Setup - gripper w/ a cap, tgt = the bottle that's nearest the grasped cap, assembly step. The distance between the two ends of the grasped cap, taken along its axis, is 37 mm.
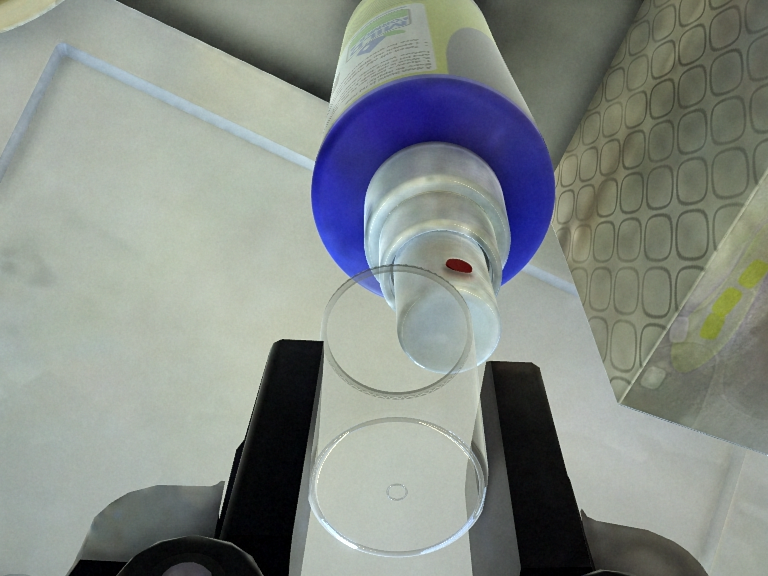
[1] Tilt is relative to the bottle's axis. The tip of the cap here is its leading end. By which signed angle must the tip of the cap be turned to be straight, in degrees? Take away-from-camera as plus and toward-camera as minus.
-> -2°

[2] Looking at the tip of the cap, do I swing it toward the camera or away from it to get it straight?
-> Toward

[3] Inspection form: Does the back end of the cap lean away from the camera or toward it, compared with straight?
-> The back end leans 2° toward the camera.

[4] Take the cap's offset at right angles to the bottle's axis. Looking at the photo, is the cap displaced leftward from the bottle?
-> Yes

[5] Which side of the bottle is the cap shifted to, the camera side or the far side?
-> The camera side, 1 mm.

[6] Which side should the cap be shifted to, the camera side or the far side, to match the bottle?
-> The far side, 1 mm.

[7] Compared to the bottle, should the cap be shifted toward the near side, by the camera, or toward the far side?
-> Toward the far side, 1 mm.
